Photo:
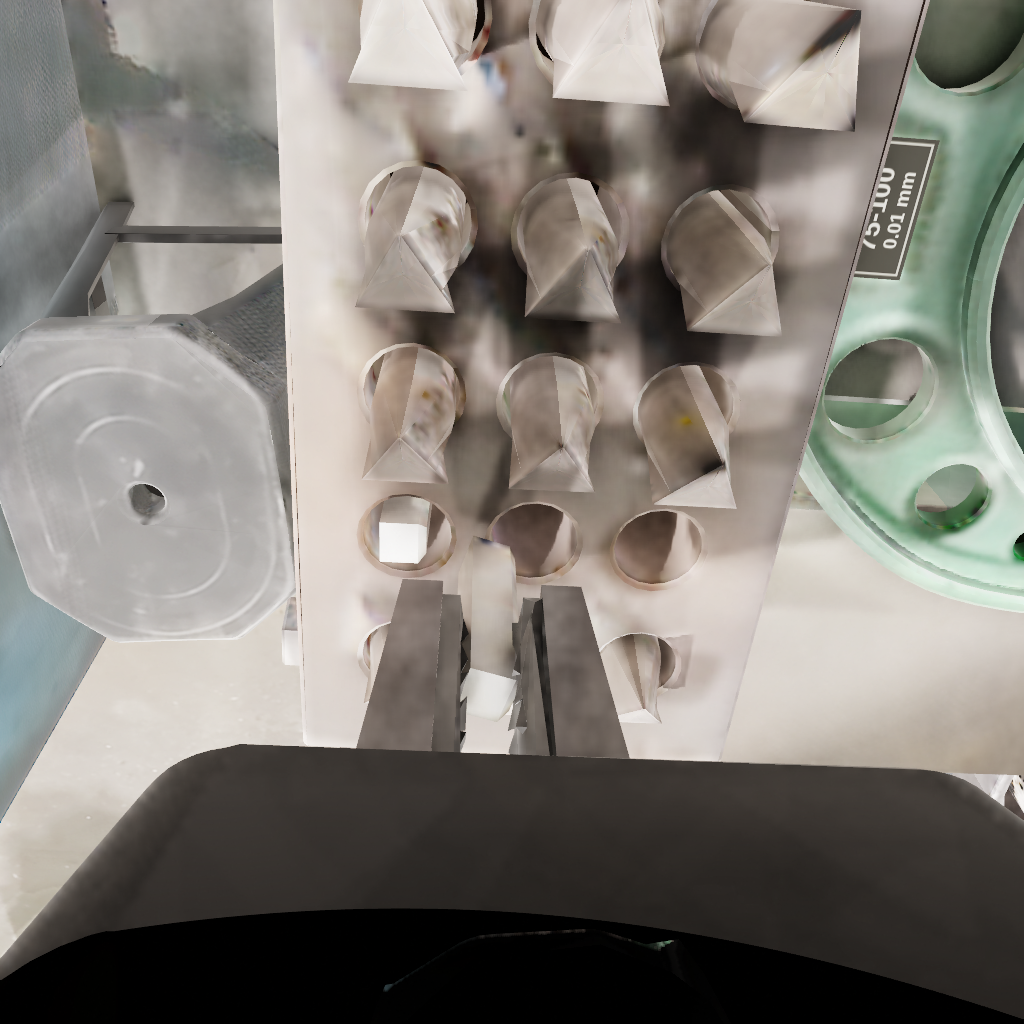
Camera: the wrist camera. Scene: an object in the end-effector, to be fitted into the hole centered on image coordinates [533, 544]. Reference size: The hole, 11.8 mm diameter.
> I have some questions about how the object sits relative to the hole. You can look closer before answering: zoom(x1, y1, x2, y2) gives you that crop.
zoom(320, 460, 640, 780)
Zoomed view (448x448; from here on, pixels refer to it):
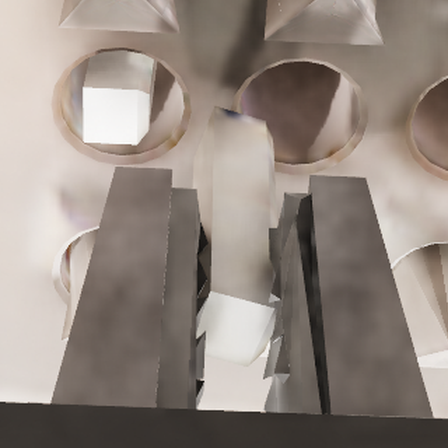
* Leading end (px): [234, 141]
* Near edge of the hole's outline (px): [298, 63]
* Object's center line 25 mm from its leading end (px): [235, 316]
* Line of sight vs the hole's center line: 32 deg
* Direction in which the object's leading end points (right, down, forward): [-0.02, -0.49, 0.87]
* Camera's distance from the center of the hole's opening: 12.3 cm
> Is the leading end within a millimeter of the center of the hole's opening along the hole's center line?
No
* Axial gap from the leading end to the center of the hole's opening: 3.9 mm
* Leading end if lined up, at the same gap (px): [300, 140]
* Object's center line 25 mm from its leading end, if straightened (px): [232, 322]
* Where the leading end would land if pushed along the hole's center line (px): [235, 118]
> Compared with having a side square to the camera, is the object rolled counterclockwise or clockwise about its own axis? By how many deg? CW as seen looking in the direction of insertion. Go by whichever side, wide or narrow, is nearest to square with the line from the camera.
Clockwise, 19 deg
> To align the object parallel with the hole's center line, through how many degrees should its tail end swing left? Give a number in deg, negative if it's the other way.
+1
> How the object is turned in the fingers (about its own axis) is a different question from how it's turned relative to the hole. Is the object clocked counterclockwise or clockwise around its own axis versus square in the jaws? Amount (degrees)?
Clockwise, 16 deg
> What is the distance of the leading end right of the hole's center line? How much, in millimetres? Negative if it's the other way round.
-6.1
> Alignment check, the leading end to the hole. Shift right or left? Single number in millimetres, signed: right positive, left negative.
+6.1
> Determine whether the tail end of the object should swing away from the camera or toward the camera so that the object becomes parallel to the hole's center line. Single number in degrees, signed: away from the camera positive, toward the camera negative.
+1
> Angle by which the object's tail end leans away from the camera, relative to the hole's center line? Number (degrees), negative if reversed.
-1
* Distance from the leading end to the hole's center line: 6.1 mm
